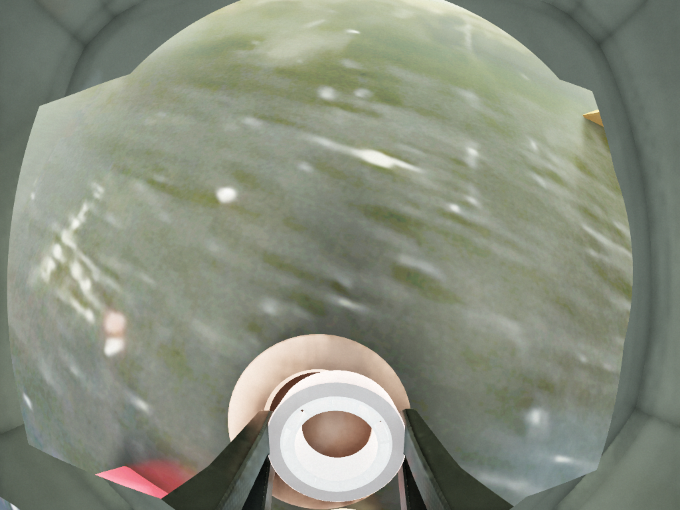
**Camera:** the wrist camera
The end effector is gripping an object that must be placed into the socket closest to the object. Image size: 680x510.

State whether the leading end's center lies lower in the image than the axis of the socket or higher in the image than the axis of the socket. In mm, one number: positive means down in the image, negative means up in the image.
0.7
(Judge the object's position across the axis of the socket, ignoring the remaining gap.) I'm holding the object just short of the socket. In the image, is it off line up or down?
down
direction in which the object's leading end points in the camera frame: [0.01, 0.18, 0.98]
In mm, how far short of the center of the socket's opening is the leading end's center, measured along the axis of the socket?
Hard to tell from nearly end-on: roughly 11 to 25 mm. A look from the side would help.
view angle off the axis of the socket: 5°
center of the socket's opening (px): [318, 423]
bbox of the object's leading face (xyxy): [276, 370, 398, 477]
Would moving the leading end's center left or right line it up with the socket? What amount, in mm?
7.7 mm left
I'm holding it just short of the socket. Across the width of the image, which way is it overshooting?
To the right.
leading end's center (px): [337, 427]
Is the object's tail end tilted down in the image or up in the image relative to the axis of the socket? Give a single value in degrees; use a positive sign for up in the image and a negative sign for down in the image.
-18
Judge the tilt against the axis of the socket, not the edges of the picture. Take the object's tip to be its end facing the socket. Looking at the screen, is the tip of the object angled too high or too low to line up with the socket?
Too high
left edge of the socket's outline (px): [262, 420]
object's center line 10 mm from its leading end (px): [336, 438]
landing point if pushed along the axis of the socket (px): [337, 425]
